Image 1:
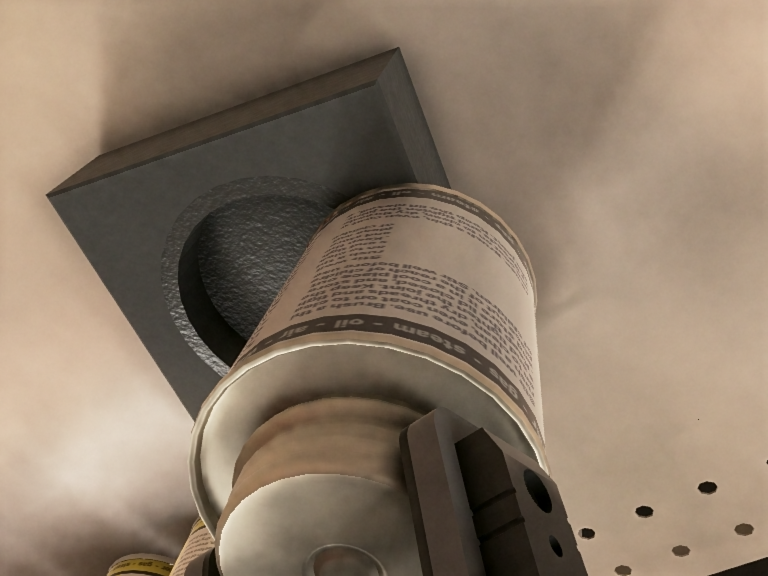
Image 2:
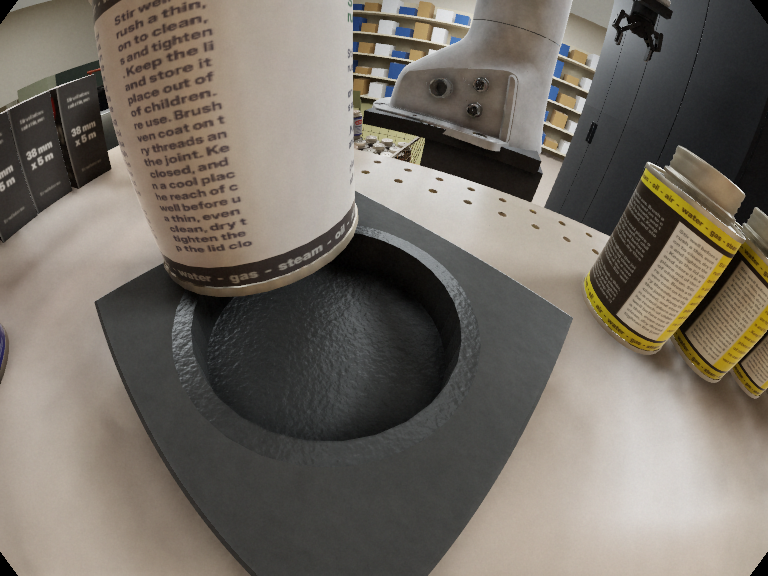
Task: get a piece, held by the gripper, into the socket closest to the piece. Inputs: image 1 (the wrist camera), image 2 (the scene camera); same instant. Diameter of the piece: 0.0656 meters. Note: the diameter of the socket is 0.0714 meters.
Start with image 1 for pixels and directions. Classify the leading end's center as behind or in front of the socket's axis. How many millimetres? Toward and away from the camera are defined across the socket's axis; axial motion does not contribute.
in front, 23 mm

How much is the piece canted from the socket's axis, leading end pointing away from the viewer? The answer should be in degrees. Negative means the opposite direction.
7

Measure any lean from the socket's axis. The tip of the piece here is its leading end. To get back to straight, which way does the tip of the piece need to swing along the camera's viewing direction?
Toward the camera
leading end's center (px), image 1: [414, 296]
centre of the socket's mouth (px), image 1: [292, 304]
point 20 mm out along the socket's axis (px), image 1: [270, 344]
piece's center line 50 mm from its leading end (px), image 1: [388, 401]
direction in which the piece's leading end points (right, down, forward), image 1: [0.15, -0.44, 0.89]
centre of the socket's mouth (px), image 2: [326, 306]
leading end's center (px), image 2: [257, 224]
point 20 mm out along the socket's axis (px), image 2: [329, 244]
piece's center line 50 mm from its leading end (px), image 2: [229, 67]
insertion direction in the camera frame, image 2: [-0.15, 0.72, 0.68]
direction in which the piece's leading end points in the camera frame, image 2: [-0.03, 0.71, 0.70]
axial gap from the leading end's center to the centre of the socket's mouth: 5 mm
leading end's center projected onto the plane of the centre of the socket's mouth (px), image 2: [258, 236]
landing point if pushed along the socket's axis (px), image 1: [417, 287]
